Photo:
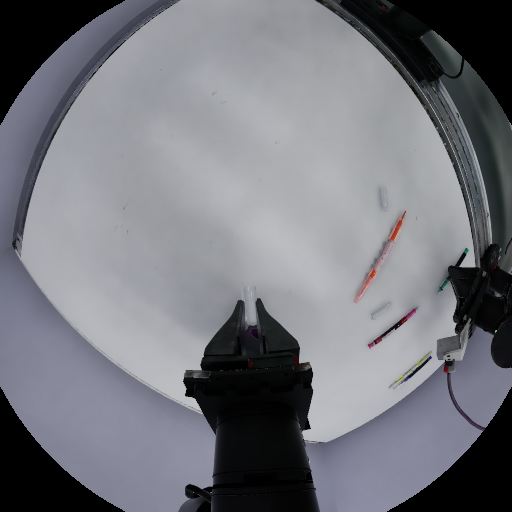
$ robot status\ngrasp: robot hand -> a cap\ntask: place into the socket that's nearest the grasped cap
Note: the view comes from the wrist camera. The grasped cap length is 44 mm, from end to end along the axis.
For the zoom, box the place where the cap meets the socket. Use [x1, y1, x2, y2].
[200, 270, 300, 370]
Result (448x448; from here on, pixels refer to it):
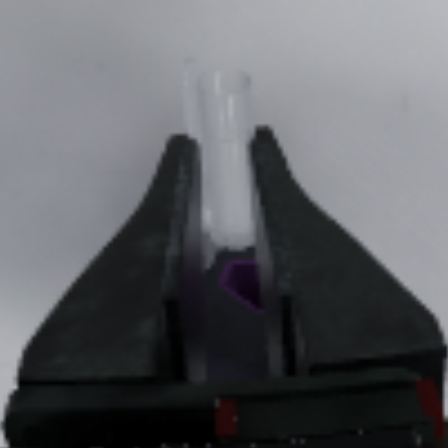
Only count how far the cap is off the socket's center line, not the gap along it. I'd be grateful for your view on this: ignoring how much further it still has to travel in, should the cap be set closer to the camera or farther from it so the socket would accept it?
closer
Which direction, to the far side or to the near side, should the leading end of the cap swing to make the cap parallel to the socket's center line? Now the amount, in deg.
15 deg to the far side
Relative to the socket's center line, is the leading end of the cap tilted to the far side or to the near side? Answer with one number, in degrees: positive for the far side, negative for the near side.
-15
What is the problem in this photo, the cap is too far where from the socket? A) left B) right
A
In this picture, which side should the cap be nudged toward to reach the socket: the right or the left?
It should be nudged toward the right.
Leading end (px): (229, 232)
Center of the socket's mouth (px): (264, 283)
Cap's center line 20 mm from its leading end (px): (222, 160)
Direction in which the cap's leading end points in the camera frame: [0.06, 0.95, 0.31]
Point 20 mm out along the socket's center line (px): (261, 234)
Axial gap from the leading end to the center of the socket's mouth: 19 mm
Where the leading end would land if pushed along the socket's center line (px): (233, 278)
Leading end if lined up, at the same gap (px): (262, 237)
